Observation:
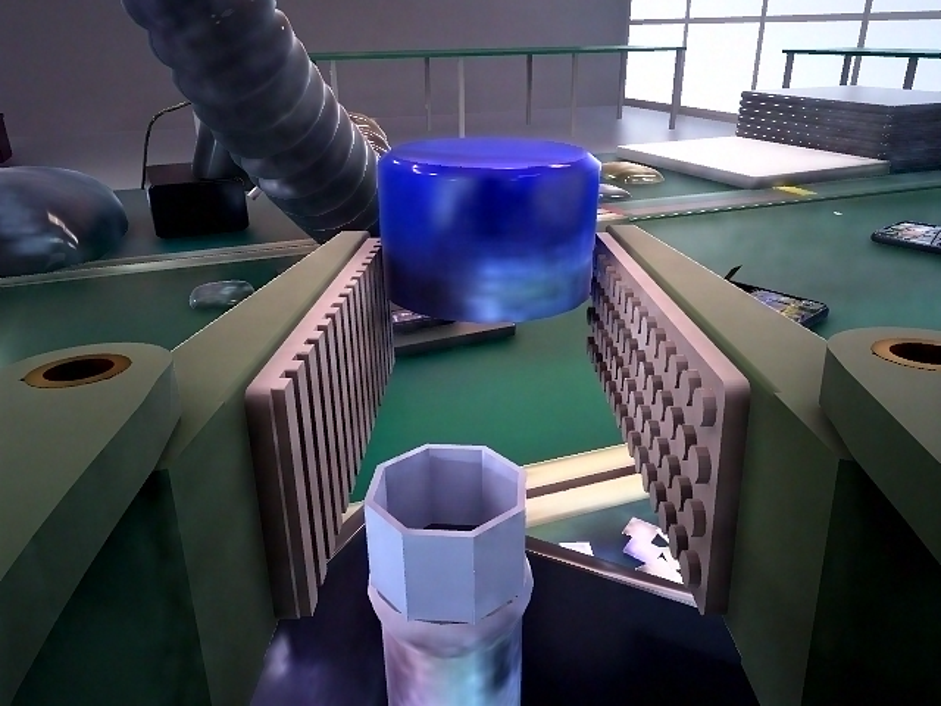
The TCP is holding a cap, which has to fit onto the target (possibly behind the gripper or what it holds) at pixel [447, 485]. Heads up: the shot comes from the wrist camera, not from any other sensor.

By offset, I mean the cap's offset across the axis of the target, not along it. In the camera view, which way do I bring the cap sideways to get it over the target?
To the left

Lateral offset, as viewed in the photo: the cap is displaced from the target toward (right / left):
Right

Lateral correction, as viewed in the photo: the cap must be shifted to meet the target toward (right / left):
Left

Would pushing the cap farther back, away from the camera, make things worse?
Yes
